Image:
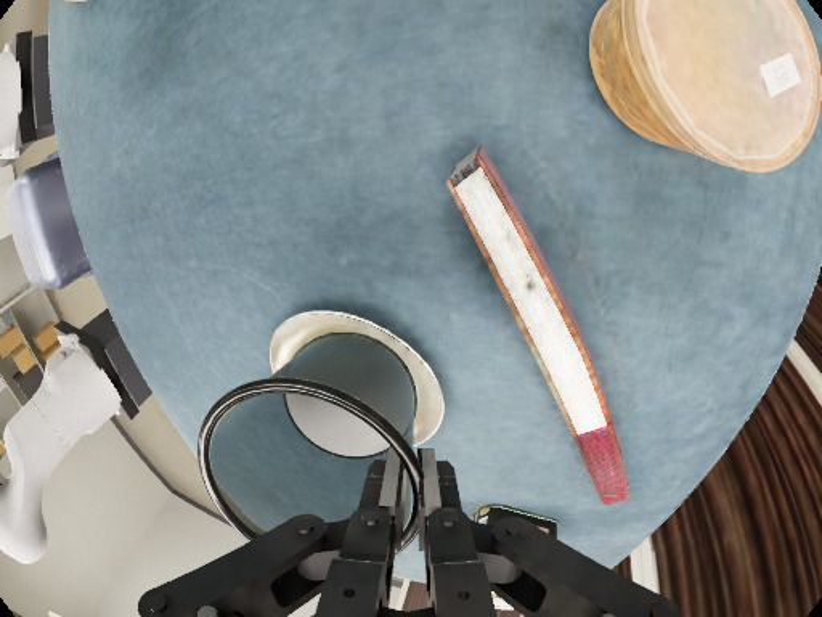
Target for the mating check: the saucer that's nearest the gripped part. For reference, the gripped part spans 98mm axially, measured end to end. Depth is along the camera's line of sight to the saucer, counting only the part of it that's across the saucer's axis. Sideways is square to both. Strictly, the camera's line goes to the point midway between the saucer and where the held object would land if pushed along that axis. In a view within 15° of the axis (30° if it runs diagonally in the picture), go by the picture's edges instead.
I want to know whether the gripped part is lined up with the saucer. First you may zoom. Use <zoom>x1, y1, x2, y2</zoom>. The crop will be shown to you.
<zoom>90, 137, 570, 617</zoom>
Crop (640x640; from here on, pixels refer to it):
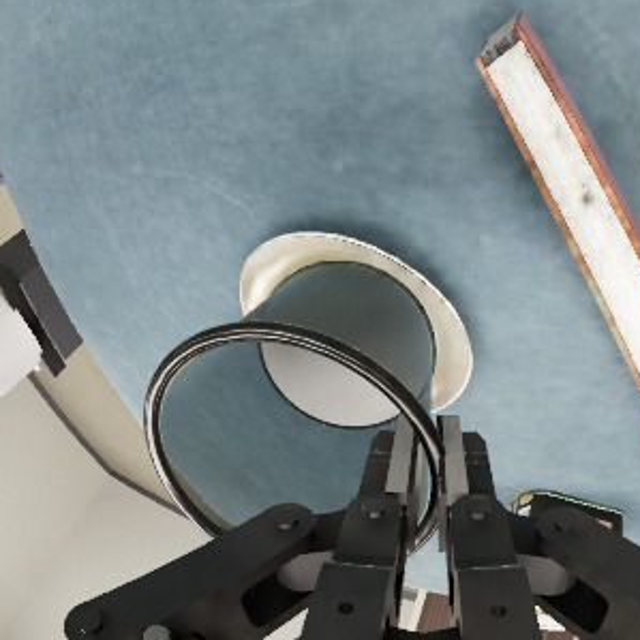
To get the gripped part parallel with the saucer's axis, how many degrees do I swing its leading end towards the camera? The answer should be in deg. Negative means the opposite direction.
27
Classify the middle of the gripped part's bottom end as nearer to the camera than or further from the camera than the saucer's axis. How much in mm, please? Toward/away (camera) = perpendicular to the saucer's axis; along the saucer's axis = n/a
31.1 mm nearer
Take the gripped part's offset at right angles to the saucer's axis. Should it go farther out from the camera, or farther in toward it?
Farther out from the camera, 31.1 mm.
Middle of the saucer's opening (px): (345, 341)
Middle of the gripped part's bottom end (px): (344, 348)
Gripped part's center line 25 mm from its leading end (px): (332, 370)
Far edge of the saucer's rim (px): (316, 395)
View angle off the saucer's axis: 52°
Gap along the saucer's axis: 28.6 mm
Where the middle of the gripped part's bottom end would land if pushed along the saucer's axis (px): (366, 308)
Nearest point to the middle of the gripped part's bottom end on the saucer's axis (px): (325, 378)
